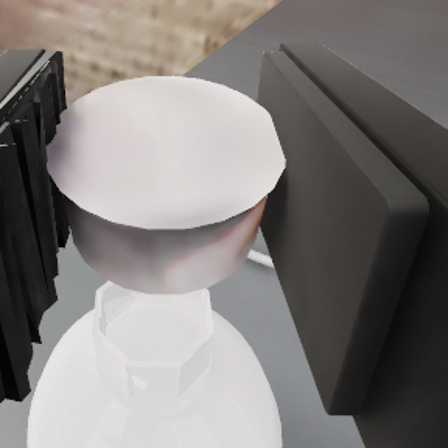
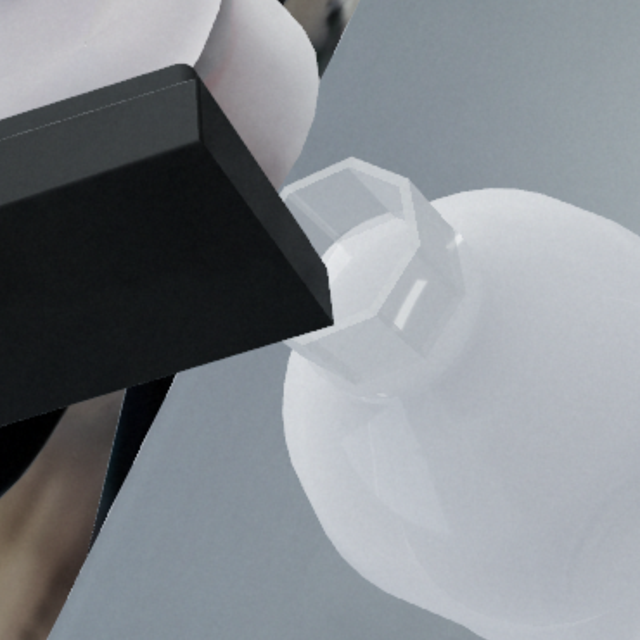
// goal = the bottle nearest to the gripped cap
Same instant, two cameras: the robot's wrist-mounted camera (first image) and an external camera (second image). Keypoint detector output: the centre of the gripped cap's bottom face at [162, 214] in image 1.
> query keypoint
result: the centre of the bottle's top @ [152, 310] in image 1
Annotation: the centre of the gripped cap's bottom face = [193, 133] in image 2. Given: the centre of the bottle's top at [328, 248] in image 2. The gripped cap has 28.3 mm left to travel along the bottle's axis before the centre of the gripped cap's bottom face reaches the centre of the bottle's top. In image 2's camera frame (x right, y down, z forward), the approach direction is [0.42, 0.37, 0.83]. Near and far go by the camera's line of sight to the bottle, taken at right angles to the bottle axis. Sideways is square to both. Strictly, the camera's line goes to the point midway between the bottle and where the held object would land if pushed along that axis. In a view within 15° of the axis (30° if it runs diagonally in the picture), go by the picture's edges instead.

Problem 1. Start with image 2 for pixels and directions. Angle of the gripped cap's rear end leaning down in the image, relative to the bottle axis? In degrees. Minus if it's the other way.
+2
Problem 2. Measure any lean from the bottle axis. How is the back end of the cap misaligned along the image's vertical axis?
Tilted down
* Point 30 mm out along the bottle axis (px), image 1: [152, 208]
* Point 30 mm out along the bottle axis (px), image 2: [179, 111]
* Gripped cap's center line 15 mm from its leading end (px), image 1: [163, 146]
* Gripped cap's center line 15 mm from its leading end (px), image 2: [89, 47]
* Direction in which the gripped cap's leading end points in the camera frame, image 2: [0.46, 0.36, 0.81]
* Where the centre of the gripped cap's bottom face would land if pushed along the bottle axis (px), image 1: [161, 309]
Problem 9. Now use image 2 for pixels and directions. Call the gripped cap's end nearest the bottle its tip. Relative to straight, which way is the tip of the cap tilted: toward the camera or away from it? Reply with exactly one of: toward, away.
toward
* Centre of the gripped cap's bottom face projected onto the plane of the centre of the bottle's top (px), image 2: [331, 258]
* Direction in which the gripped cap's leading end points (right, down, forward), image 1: [0.04, 0.73, 0.68]
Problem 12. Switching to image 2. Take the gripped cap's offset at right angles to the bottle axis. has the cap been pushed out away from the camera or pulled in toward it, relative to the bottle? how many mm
pulled in toward the camera, 1.7 mm
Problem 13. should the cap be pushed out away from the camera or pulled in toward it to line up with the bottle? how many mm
pushed out away from the camera, 1.7 mm
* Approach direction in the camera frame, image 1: [0.03, 0.77, 0.64]
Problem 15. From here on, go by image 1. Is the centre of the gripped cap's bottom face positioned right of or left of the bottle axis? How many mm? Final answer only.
Right, 1.8 mm
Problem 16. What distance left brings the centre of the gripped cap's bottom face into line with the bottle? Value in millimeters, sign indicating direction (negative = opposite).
+1.8
